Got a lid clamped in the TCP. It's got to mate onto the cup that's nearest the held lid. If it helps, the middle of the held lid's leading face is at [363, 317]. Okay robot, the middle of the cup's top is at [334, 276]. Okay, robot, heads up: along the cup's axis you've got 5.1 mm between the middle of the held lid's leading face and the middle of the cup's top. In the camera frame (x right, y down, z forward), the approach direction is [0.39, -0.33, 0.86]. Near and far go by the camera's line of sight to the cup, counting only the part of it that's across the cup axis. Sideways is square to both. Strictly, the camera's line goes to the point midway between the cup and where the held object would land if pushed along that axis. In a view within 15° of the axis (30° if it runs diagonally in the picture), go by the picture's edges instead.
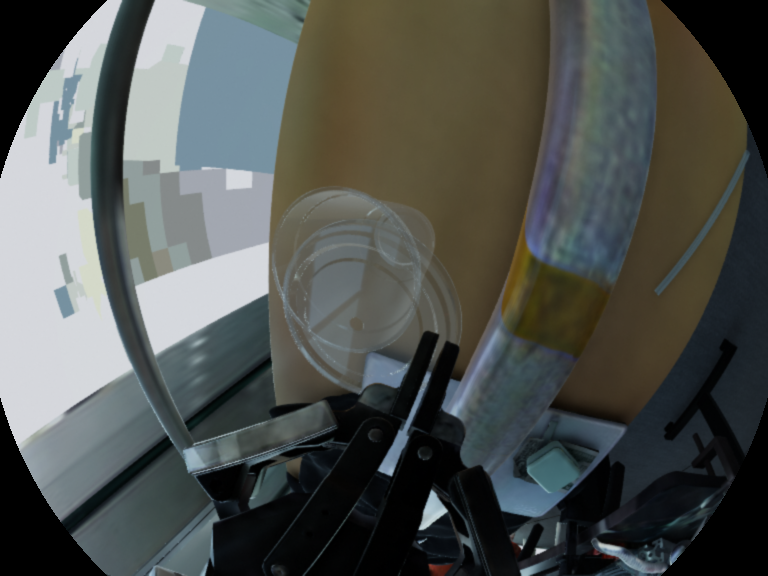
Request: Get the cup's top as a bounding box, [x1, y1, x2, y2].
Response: [271, 186, 420, 352]
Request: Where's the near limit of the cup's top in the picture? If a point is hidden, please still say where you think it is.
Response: [400, 223]
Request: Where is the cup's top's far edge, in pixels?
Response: [289, 313]
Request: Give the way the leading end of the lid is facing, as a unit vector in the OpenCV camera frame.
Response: [0.36, -0.33, 0.87]
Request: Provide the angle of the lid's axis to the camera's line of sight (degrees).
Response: 36.3°
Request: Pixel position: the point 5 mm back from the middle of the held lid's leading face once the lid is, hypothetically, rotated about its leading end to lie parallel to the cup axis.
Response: [358, 321]
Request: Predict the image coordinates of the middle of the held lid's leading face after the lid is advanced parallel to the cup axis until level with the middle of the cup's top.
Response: [368, 313]
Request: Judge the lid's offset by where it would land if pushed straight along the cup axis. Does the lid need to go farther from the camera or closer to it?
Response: Farther from the camera, by 3.8 mm.
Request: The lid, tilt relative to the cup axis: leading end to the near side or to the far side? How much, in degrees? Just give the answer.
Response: Far side, 1.9°
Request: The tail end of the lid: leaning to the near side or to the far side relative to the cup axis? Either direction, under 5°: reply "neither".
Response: neither
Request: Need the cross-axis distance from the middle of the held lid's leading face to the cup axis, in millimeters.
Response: 25.6 mm
